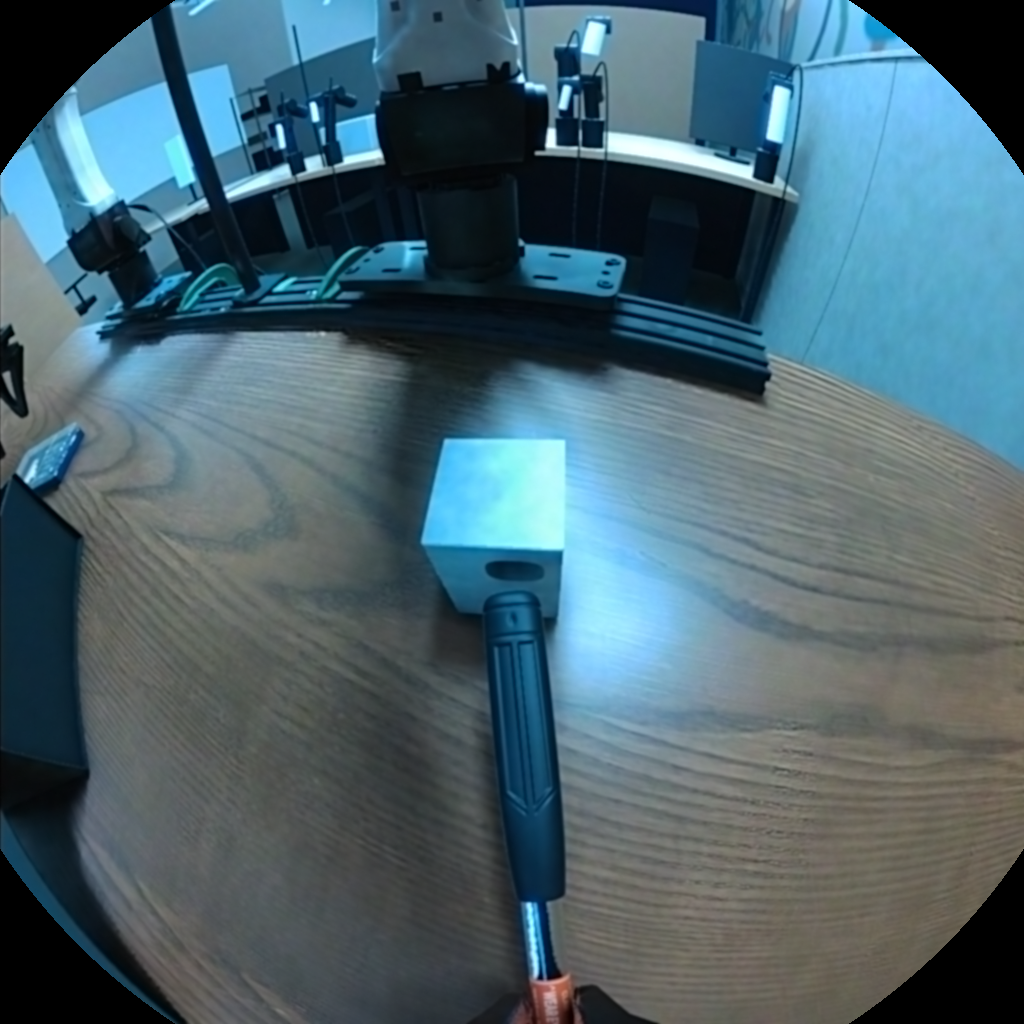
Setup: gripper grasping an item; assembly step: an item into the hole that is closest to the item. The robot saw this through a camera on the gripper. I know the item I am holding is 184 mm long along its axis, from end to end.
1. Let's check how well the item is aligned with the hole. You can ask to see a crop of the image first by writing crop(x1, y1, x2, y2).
crop(330, 510, 710, 890)
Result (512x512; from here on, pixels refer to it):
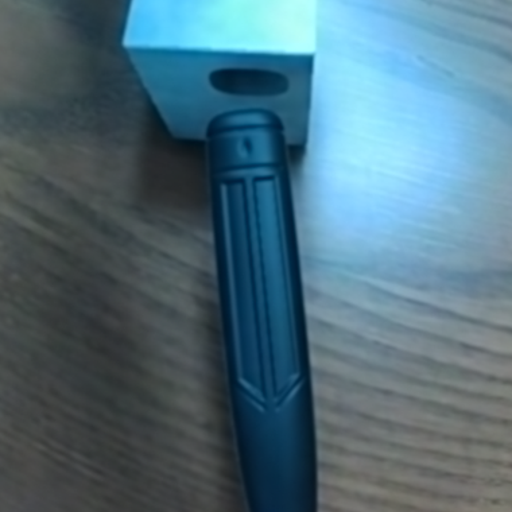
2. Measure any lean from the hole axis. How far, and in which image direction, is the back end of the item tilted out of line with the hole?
9.8° to the right
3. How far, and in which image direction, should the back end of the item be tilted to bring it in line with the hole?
9.8° to the left
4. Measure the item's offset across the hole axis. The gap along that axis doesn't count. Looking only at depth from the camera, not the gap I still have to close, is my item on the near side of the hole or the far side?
It's on the near side.
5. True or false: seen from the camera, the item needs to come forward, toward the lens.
False
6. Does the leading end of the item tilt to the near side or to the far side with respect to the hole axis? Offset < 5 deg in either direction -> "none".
none
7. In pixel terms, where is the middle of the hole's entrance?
(248, 82)
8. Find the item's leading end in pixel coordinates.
(243, 113)
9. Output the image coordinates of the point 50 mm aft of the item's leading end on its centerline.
(268, 362)
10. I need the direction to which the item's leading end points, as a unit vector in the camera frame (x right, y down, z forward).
[-0.09, -0.83, 0.55]
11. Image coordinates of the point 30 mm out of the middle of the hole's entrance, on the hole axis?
(237, 209)
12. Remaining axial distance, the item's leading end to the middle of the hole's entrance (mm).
12.2 mm
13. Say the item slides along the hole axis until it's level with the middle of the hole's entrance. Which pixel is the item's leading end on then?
(248, 60)
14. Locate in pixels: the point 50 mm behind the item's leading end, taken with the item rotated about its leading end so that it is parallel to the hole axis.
(220, 362)
